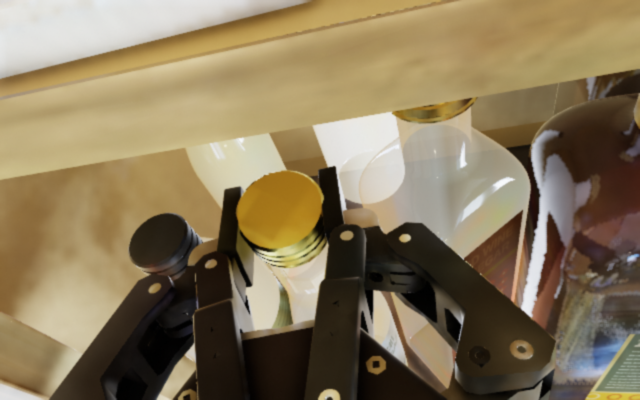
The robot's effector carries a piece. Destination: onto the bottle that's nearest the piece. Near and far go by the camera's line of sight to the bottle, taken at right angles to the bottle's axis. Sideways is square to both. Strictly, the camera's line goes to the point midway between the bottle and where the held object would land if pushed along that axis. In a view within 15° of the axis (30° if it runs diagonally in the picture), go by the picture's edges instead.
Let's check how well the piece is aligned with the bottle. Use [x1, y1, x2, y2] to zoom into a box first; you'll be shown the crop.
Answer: [210, 170, 380, 340]
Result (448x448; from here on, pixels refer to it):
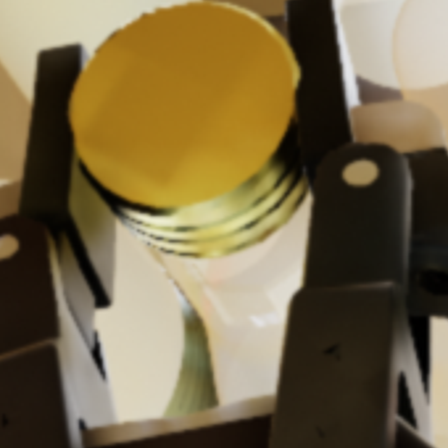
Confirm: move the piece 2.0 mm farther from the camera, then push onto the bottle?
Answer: No. Swing the piece's top 10 degrees farther from the camera, pivoting on its bottom. Then make that move, and slide it straight on.
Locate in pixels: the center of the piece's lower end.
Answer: [211, 153]
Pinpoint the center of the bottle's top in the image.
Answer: [248, 216]
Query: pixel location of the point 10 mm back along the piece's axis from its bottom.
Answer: [195, 124]
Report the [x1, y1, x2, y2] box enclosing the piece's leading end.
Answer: [103, 55, 320, 258]
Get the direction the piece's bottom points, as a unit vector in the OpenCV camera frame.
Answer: [0.18, 0.47, 0.87]
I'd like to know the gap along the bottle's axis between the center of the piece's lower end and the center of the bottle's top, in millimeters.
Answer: 22.6
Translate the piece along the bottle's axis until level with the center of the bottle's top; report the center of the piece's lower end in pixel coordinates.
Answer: [252, 226]
